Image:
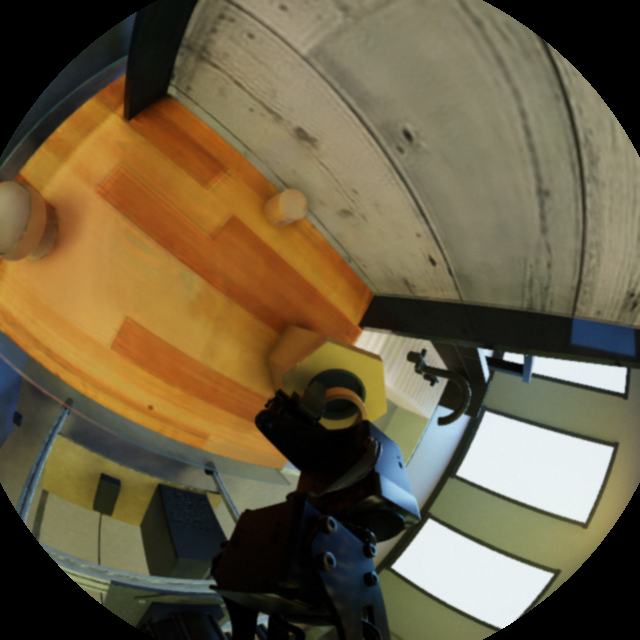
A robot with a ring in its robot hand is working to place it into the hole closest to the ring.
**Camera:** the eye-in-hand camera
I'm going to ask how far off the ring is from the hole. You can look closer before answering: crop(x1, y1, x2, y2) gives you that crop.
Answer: crop(280, 340, 380, 440)
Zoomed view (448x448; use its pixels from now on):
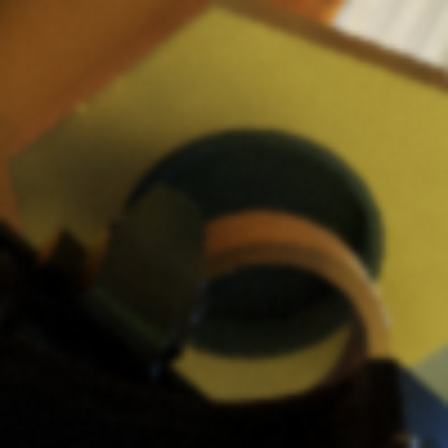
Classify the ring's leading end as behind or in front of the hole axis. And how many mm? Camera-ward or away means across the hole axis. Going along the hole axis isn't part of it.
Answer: behind, 8.8 mm
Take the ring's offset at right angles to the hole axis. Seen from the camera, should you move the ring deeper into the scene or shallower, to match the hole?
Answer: Shallower
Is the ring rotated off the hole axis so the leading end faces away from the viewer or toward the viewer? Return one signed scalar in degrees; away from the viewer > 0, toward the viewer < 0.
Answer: 9
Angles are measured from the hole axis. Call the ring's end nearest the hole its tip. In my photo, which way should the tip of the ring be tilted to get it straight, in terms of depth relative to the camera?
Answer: Toward the camera
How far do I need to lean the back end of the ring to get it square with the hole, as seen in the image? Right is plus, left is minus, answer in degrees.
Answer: -5°
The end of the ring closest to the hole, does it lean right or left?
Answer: It leans left.
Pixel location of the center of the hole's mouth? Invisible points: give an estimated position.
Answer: [250, 250]
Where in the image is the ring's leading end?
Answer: [255, 322]
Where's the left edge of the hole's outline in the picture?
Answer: [129, 251]
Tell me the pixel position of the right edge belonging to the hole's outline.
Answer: [371, 247]
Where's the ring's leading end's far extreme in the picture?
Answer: [258, 424]
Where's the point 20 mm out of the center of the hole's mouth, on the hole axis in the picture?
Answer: [251, 310]
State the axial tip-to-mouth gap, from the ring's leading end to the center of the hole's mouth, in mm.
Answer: 9.5 mm
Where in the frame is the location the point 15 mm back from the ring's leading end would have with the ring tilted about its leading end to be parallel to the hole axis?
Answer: [256, 372]
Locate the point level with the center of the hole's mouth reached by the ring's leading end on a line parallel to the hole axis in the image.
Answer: [255, 293]
